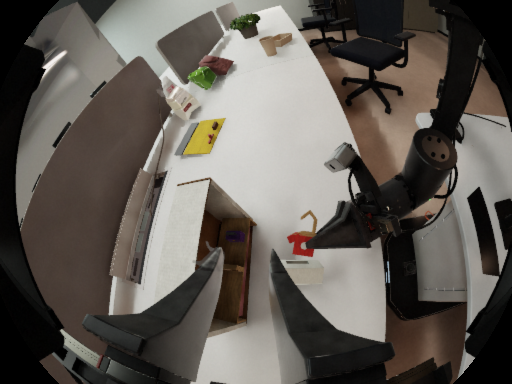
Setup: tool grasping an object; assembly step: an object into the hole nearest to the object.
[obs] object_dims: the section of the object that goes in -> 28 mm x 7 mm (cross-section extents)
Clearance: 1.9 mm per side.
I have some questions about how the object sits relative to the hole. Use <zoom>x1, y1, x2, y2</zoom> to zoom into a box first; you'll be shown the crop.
<zoom>250, 210, 350, 310</zoom>
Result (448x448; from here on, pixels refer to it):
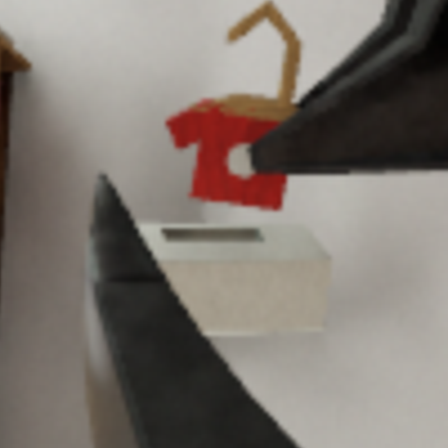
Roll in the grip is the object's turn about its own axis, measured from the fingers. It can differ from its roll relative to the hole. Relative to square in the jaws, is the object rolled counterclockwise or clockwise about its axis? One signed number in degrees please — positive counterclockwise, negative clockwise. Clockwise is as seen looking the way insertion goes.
-1
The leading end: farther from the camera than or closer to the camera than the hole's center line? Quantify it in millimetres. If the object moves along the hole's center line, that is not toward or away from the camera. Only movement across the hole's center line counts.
Can't tell exactly from this view: probably between 10.0 mm closer and 7.0 mm farther. A closer look or another angle would help.
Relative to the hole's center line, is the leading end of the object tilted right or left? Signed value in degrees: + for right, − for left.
-5
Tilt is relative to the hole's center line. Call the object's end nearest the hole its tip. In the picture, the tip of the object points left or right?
left
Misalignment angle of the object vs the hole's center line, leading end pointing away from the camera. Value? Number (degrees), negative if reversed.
-1
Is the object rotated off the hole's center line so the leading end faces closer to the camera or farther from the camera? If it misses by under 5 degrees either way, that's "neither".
neither
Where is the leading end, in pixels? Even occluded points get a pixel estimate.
(235, 201)
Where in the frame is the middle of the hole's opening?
(212, 234)
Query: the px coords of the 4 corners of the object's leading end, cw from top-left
(190, 191), (279, 204), (281, 211), (189, 198)
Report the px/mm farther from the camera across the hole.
1.1
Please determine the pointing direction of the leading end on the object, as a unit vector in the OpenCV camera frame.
[-0.13, 0.99, 0.00]
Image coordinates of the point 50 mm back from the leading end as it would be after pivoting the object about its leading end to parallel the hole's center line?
(249, 39)
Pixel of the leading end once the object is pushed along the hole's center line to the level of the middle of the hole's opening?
(230, 243)
